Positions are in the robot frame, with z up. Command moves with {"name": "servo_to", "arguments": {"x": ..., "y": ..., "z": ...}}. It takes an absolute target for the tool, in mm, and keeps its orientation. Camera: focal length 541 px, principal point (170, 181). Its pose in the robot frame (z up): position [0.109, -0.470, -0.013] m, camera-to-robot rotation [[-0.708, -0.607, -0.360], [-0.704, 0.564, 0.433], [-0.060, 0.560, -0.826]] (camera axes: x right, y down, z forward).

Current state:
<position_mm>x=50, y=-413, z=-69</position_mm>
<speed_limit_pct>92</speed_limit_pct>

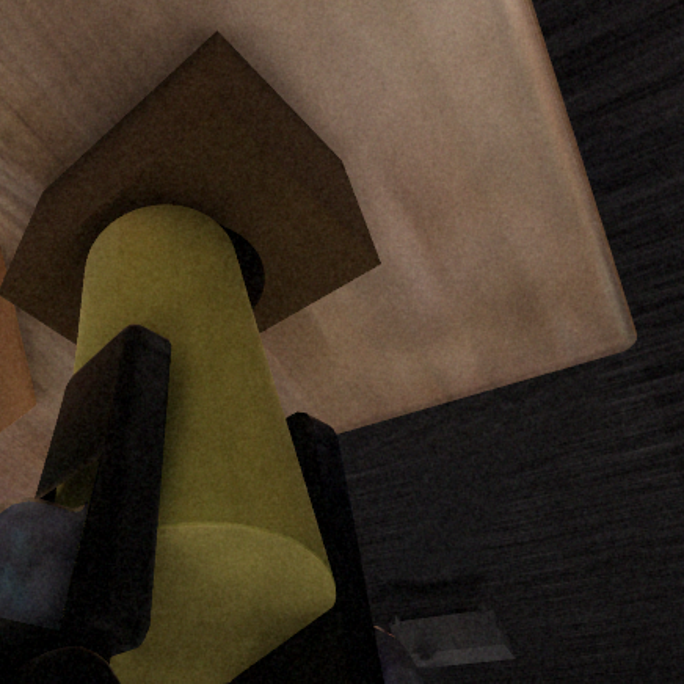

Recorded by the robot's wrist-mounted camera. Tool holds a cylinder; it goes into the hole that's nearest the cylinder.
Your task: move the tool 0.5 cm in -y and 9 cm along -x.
{"name": "servo_to", "arguments": {"x": -40, "y": -418, "z": -69}}
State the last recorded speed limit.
92%
